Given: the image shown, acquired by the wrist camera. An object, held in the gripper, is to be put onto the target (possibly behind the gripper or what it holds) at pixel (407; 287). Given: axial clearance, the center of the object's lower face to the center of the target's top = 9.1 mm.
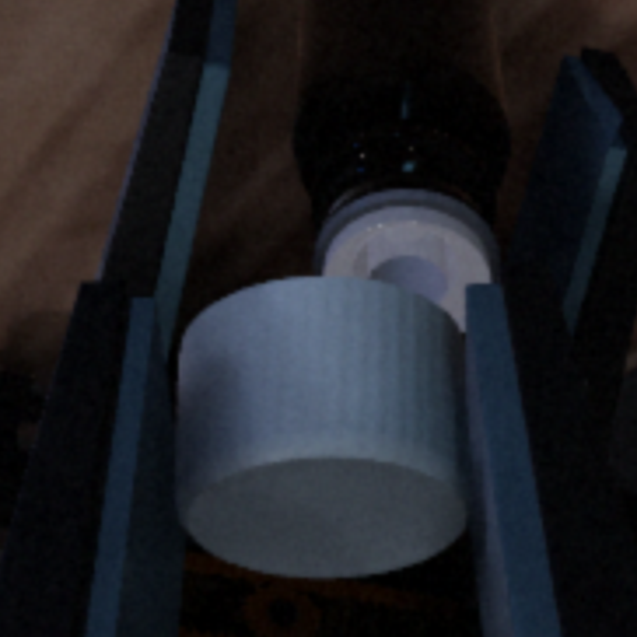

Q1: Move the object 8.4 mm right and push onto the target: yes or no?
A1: No. Tilt the object's tail end 2.1° left and 15.7° closer to the camera, pivoting on its leading end. Then make that move, and guide it straight on.
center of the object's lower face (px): (322, 353)
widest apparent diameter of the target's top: 169 px
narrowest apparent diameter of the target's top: 127 px
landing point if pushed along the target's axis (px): (324, 285)
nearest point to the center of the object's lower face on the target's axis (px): (410, 355)
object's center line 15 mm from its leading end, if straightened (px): (319, 483)
